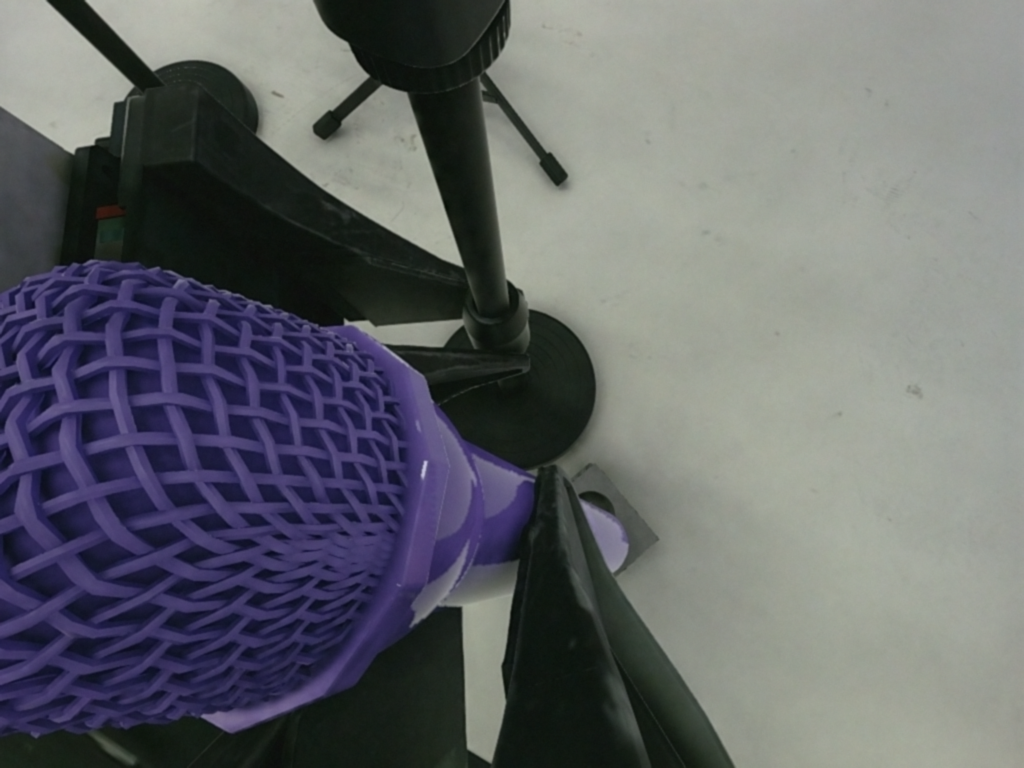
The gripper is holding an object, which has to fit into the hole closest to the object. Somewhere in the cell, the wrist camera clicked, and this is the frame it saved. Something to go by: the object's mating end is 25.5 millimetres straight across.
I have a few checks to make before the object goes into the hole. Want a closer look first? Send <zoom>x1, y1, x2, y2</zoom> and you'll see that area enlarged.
<zoom>480, 450, 670, 640</zoom>
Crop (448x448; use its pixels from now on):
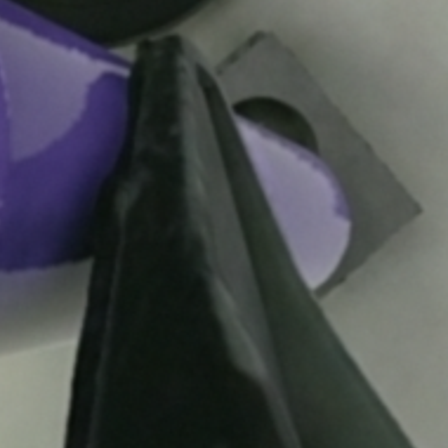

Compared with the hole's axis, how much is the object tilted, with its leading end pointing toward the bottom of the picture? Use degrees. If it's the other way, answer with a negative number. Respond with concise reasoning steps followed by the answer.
Leading end at [294, 220]
50 mm back along its center line: [235, 211]
If it were straight, that would be at [338, 263]
The difference has a component of 47.0 px toward the top of the picture
At about 5.79 px/mm, that's 47.0 / 5.79 = 8.1 mm
Its back end leans asin(8.1 / 50) = 9° that way, so its leading end points toward the bottom of the picture
Answer: 9

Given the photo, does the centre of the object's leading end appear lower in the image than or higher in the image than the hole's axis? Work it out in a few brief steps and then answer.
Leading end at [294, 220], hole at [263, 153]
Gap along the axis ≈ 12.2 mm
Pushed straight in, it lands at [286, 212]
Its miss has a component of 58.9 px toward the bottom of the picture
Scale that way ≈ 4.34 px/mm
Offset = 58.9 / 4.34 = 13.6 mm
Answer: Lower

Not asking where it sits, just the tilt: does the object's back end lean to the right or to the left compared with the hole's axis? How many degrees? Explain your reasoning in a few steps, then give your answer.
Leading end at [294, 220]
50 mm back along its center line: [235, 211]
If it were straight, that would be at [338, 263]
The difference has a component of 97.8 px to the left
At about 5.52 px/mm, that's 97.8 / 5.52 = 17.7 mm
Its back end leans asin(17.7 / 50) = 21° that way, so its leading end points to the right
Answer: 21° left
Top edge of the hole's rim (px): [261, 96]
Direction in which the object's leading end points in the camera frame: [0.40, 0.35, 0.85]
